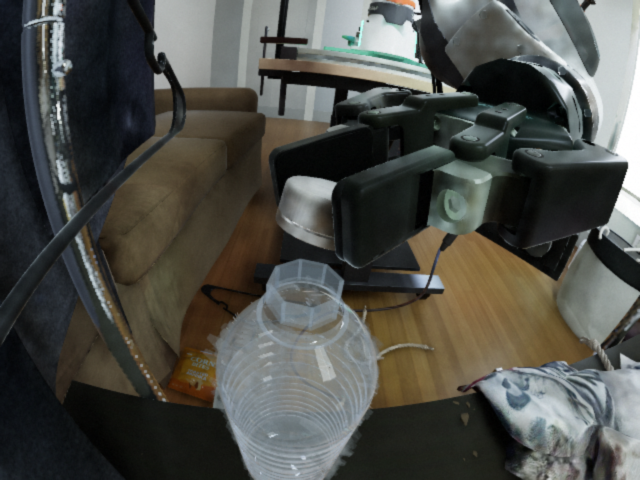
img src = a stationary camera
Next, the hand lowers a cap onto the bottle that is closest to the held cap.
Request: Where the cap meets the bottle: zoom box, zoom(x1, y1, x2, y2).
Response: zoom(260, 180, 420, 340)
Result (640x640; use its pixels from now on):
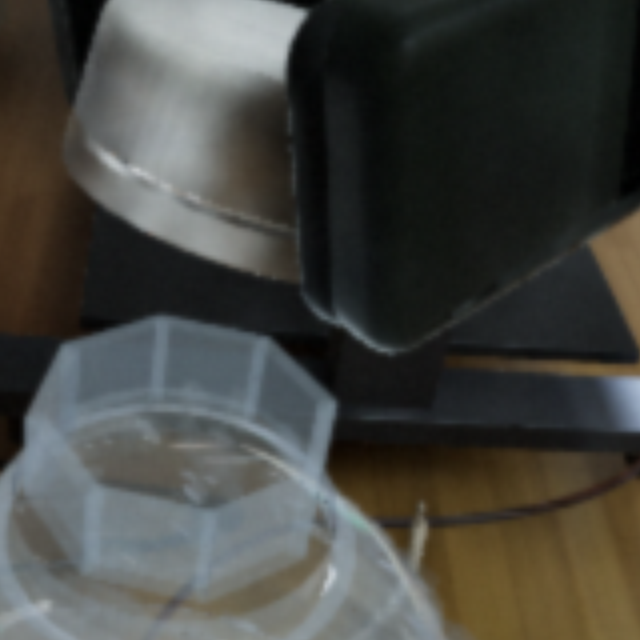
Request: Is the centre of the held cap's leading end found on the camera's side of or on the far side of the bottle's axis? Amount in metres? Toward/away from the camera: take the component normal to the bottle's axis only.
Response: far side, 0.0084 m
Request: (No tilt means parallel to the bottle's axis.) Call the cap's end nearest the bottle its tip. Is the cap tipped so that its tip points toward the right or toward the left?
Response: Its tip points toward the left.
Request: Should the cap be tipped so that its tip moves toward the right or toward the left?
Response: Its tip should move toward the right.
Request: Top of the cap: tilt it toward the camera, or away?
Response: Toward
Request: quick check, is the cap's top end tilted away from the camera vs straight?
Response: yes
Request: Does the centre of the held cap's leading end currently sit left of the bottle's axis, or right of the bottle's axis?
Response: right
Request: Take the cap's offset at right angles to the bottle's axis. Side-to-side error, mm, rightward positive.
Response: 3.0 mm
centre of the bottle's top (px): [184, 410]
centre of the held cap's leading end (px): [254, 196]
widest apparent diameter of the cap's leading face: 396 px
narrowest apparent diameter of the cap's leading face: 131 px
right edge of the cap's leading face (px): [439, 249]
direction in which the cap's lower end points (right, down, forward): [-0.28, 0.89, 0.36]
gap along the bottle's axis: 0.0137 m
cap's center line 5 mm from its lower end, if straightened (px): [262, 135]
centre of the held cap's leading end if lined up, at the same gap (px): [202, 254]
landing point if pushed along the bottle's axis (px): [233, 345]
